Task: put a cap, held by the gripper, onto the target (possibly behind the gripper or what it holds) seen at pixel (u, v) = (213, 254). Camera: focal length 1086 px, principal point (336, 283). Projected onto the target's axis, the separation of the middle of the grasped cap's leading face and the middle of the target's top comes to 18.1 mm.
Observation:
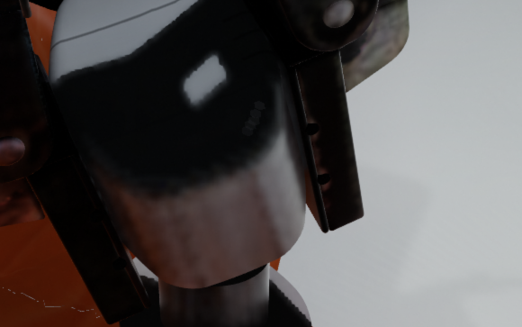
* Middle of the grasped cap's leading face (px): (195, 163)
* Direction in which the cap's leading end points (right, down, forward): [0.12, 0.56, 0.82]
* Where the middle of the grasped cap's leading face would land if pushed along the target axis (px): (197, 265)
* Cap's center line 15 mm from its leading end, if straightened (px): (193, 69)
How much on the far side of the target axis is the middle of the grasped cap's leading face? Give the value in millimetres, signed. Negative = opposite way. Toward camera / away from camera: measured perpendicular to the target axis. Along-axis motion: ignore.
-3
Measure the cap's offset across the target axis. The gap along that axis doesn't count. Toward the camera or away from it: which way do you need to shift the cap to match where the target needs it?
Away
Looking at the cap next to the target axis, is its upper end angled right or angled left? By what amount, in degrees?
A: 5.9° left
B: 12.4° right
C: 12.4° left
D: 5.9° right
C
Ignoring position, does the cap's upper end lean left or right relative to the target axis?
Left
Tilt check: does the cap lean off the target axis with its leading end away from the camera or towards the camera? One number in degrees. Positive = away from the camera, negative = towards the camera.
20.9
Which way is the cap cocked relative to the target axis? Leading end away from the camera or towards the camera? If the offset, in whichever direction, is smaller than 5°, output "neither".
Away
